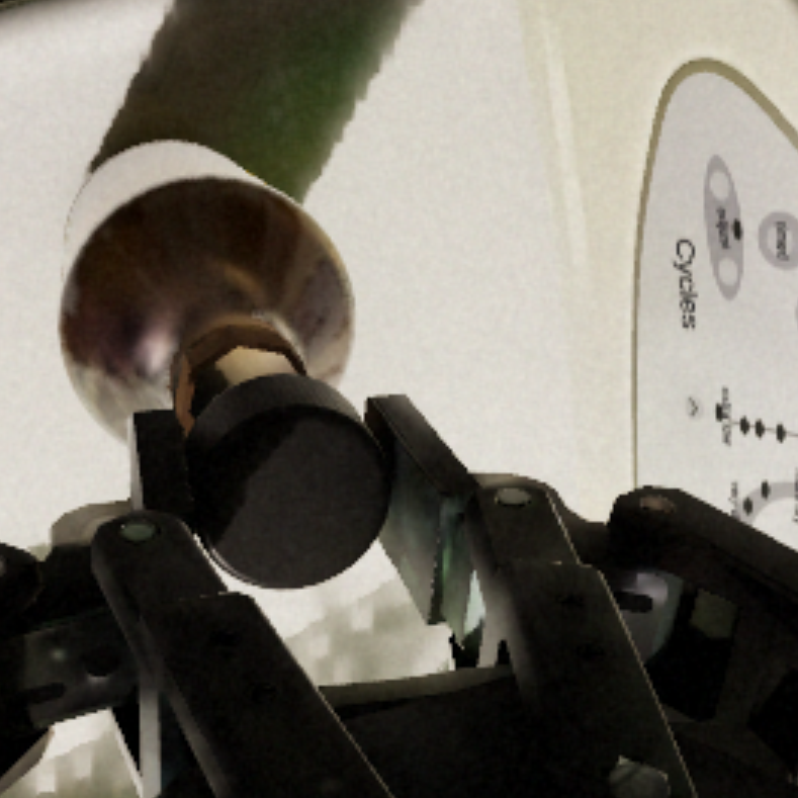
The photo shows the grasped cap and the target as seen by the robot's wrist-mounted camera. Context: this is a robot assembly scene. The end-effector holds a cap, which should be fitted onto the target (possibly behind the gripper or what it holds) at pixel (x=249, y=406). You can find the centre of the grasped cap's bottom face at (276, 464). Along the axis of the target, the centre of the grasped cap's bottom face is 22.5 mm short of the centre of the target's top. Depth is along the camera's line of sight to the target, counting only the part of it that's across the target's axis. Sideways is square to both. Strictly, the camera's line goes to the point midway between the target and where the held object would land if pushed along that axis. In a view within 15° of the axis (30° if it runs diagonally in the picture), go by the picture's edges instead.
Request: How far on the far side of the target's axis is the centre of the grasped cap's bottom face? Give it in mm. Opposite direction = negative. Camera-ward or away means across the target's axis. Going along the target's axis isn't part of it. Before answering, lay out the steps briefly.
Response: Leading end at (276, 464), target at (249, 406)
Gap along the axis ≈ 22.5 mm
Pushed straight on, it lands at (254, 418)
Its miss has a component of 13.0 px further from the camera
Scale that way ≈ 5.21 px/mm
Offset = 13.0 / 5.21 = 2.5 mm
Answer: 2.5
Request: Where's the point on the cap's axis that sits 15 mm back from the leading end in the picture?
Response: (294, 504)
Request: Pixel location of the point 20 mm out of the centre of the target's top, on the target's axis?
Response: (267, 445)
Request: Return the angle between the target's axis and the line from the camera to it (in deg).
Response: 21 degrees
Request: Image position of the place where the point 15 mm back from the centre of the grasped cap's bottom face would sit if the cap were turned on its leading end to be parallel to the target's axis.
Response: (294, 502)
